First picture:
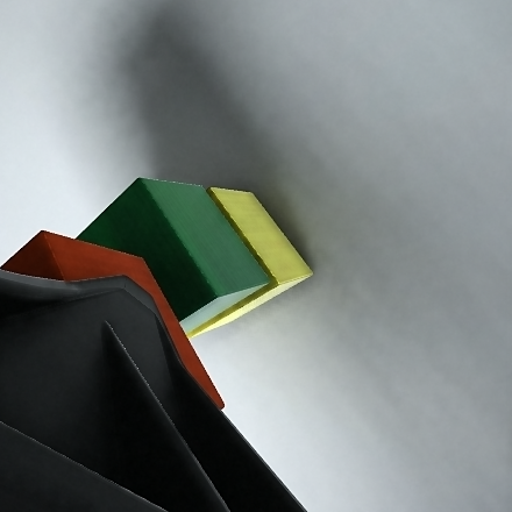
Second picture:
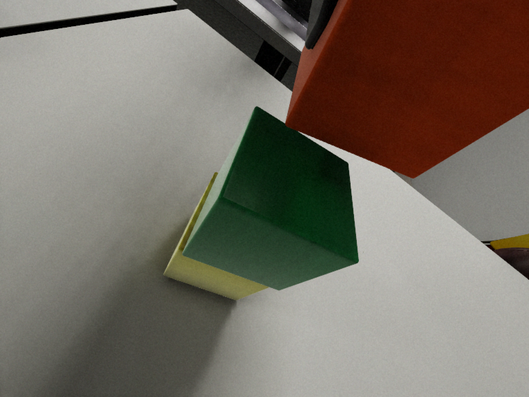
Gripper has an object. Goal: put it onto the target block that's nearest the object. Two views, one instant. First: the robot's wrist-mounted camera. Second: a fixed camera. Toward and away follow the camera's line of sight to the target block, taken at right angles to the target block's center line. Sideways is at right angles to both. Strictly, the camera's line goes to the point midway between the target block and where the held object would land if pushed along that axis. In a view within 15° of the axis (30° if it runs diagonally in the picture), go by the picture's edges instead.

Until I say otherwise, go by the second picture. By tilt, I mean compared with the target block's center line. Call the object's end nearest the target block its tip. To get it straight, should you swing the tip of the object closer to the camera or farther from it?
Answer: closer
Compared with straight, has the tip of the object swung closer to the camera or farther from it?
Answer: farther
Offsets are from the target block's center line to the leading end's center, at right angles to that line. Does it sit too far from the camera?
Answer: Yes.
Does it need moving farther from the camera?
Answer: No.
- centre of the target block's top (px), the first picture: [126, 272]
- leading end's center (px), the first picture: [119, 363]
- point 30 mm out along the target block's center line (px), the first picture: [71, 279]
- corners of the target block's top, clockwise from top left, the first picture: [57, 253], [138, 174], [219, 297], [114, 364]
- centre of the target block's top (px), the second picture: [302, 175]
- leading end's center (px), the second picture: [351, 109]
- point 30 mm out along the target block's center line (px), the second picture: [371, 109]
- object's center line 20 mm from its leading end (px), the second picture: [391, 59]
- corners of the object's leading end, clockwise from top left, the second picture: [301, 52], [396, 98], [413, 180], [283, 126]
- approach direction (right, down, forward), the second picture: [-0.48, 0.49, 0.73]
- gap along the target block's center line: 17.9 mm
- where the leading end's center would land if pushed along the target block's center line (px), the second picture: [321, 140]
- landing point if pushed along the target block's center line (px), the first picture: [149, 351]
